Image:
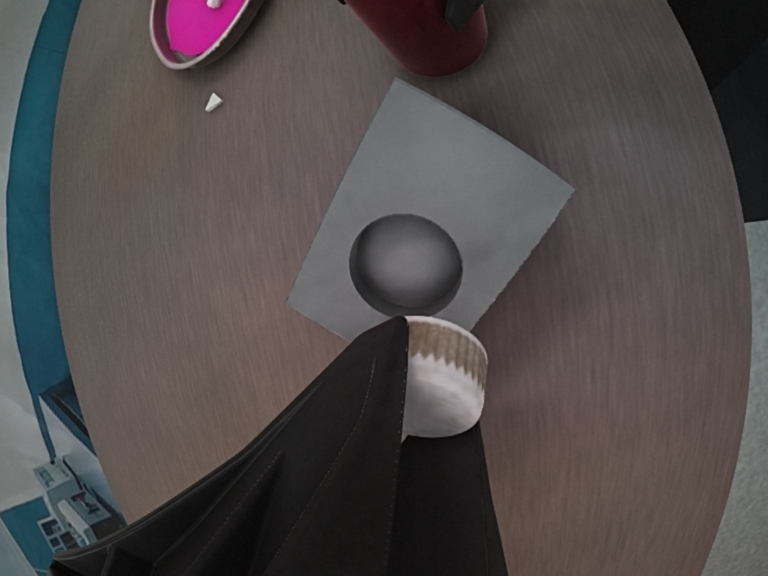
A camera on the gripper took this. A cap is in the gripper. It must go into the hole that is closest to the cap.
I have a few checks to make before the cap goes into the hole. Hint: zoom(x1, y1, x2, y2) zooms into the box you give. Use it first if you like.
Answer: zoom(220, 100, 590, 470)
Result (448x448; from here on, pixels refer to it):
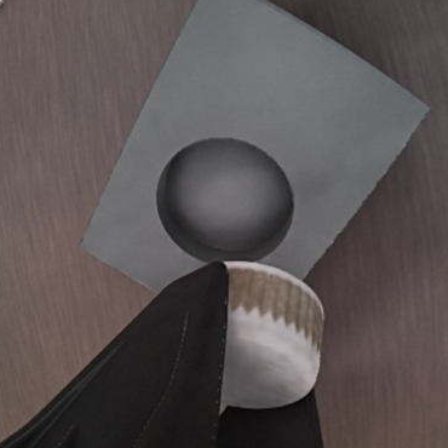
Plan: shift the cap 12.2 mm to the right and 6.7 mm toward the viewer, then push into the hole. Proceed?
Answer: Not yet. That move goes the wrong way. Swing the cap's rear end 17° toward the viewer, pivoting on its leading end. Shift the cap 12.2 mm to the left and 6.7 mm toward the viewer. Then guide it straight in.
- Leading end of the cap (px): (248, 311)
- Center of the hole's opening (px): (223, 205)
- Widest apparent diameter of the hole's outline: 139 px
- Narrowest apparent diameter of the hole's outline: 126 px
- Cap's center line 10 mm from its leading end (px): (240, 353)
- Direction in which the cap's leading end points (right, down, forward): [0.23, -0.67, 0.70]
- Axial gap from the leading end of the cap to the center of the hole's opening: 31.1 mm
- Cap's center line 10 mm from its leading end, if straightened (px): (242, 343)
